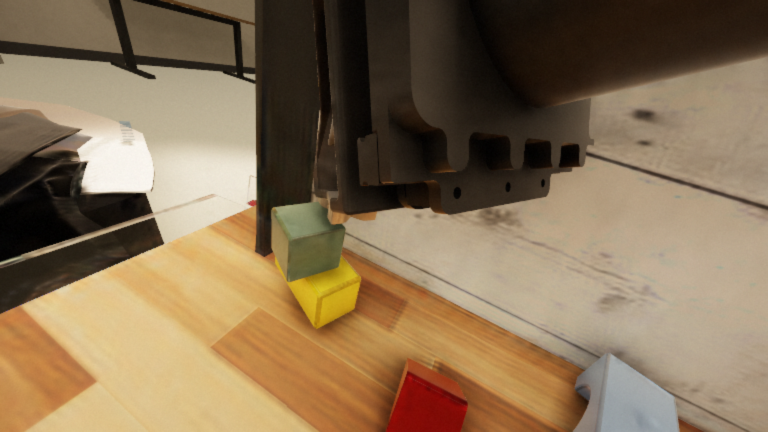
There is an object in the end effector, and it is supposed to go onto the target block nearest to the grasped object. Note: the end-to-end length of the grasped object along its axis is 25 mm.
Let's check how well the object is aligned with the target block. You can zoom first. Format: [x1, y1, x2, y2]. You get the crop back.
[230, 80, 500, 350]
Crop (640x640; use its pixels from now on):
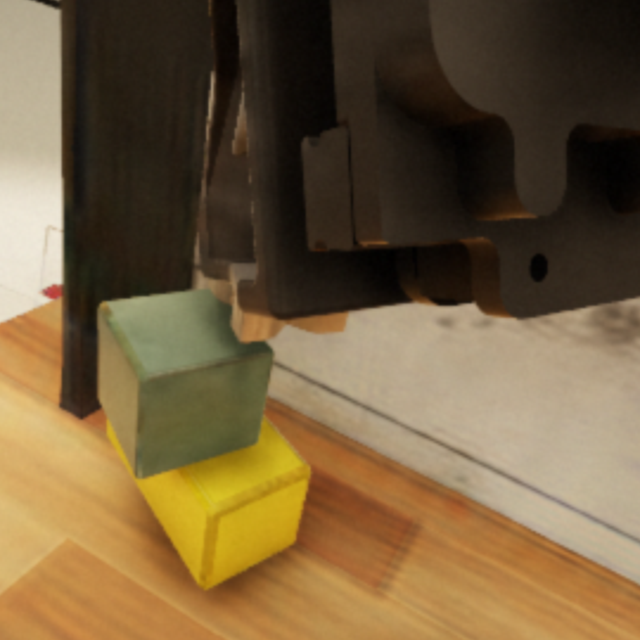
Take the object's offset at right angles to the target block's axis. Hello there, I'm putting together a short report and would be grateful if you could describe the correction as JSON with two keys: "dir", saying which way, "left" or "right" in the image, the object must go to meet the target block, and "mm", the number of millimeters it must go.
{"dir": "left", "mm": 19.0}
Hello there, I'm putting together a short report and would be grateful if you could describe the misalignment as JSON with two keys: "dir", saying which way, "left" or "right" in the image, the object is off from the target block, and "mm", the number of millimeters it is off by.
{"dir": "right", "mm": 19.0}
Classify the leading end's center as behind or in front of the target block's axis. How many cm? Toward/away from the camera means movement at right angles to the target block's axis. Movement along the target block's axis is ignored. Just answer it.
behind, 0.49 cm
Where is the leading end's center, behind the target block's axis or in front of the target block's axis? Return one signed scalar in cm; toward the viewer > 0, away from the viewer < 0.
-0.49
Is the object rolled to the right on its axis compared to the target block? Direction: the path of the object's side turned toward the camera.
no
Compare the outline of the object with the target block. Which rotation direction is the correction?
Counterclockwise
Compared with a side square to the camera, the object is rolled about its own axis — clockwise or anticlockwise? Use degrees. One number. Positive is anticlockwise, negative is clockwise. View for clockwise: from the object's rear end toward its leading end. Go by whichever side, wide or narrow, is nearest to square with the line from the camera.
27
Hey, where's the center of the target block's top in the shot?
(186, 325)
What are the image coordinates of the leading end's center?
(274, 307)
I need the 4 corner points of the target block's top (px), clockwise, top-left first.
(96, 299), (221, 284), (277, 350), (141, 378)
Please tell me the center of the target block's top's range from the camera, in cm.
13.8 cm
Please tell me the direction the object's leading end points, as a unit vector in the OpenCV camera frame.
[-0.22, 0.83, 0.51]
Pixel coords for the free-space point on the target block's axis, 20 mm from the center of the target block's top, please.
(193, 244)
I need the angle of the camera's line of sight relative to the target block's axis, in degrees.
56°
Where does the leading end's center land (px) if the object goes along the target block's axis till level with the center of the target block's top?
(272, 323)
